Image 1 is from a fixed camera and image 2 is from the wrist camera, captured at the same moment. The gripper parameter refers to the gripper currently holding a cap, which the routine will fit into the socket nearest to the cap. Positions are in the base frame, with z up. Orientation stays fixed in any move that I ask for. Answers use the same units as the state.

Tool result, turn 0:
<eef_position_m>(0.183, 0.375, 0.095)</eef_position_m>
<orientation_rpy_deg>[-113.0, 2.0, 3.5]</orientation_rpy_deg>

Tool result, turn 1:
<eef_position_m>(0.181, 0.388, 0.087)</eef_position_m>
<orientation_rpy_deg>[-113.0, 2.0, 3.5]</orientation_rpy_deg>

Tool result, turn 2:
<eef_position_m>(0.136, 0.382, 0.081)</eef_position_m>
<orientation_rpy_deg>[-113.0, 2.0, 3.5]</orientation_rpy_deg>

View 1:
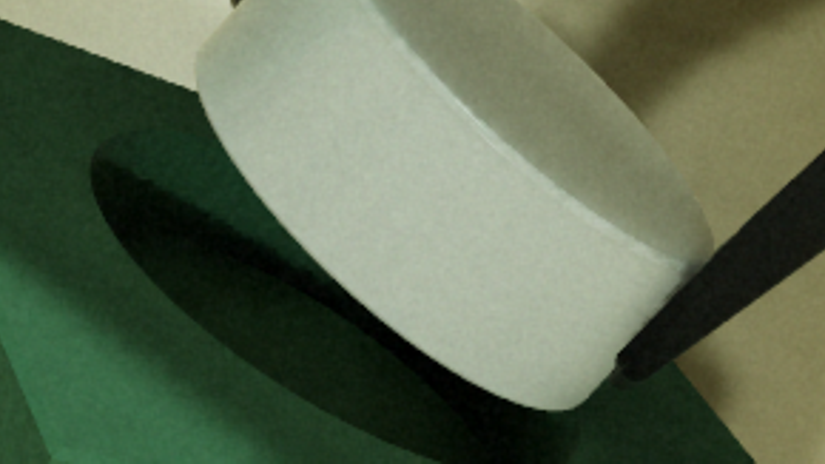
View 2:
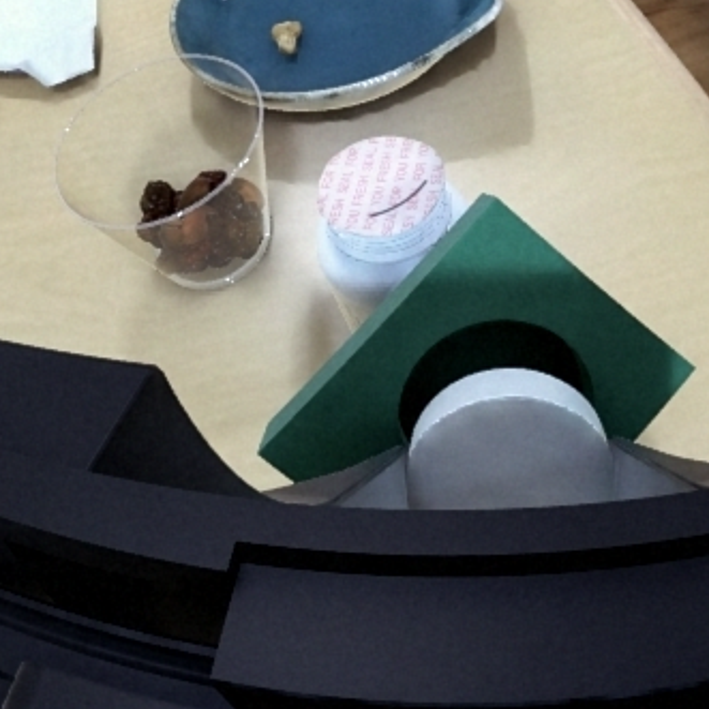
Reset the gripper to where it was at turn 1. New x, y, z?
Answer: (0.181, 0.388, 0.087)
